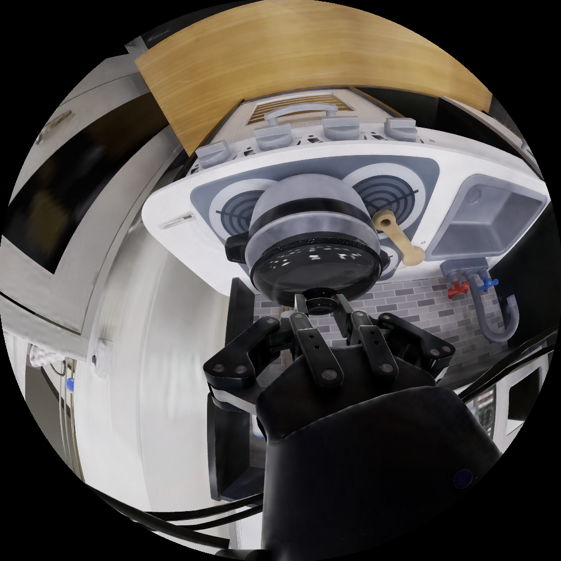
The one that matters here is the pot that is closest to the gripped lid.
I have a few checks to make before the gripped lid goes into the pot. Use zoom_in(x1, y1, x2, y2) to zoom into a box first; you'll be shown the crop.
zoom_in(210, 130, 430, 350)
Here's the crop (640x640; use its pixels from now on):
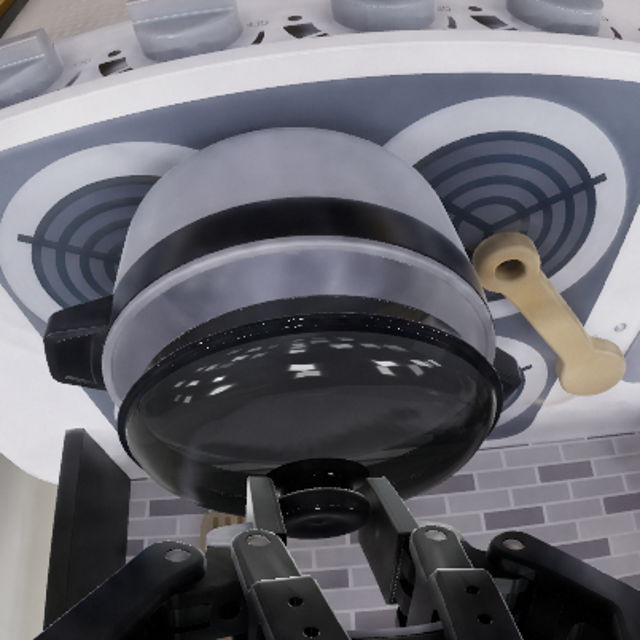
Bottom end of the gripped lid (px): [309, 408]
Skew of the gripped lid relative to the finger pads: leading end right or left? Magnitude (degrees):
0°
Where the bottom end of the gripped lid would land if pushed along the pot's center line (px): [308, 394]
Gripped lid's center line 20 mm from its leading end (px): [314, 465]
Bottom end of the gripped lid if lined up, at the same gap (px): [302, 399]
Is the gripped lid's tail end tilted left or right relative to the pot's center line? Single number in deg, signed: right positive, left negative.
0
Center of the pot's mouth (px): [301, 386]
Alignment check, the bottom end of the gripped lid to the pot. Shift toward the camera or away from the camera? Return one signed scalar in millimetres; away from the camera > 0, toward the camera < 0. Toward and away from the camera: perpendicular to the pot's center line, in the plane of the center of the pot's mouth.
-6
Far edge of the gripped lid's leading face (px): [314, 474]
